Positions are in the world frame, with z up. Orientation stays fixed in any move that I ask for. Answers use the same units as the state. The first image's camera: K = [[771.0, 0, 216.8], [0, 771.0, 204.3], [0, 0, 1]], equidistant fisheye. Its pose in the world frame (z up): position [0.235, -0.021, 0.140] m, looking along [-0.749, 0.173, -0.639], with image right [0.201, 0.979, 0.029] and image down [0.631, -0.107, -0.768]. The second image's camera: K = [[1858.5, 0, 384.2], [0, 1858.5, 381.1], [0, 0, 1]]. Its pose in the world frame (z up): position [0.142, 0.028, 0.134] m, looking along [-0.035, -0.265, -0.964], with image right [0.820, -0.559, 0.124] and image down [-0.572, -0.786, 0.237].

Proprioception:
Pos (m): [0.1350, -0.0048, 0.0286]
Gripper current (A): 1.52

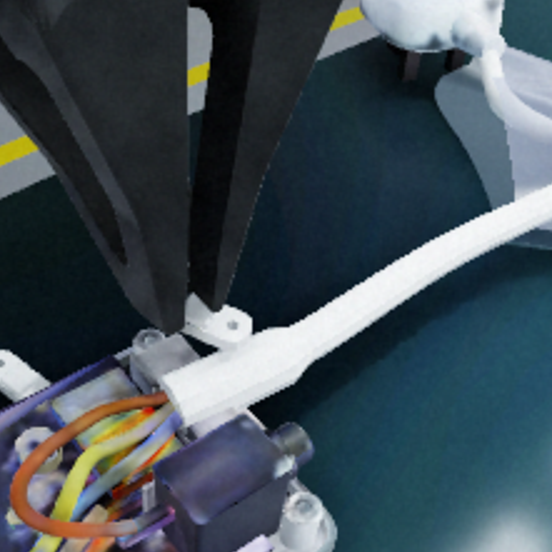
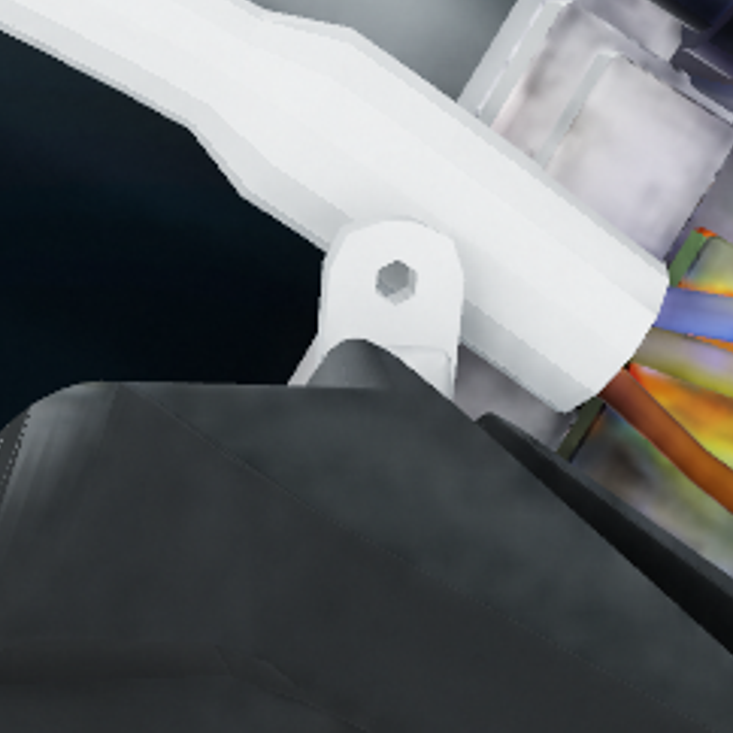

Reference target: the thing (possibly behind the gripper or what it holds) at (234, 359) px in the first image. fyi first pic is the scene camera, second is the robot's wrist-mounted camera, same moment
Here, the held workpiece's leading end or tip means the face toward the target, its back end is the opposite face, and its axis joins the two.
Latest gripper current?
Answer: 1.52 A
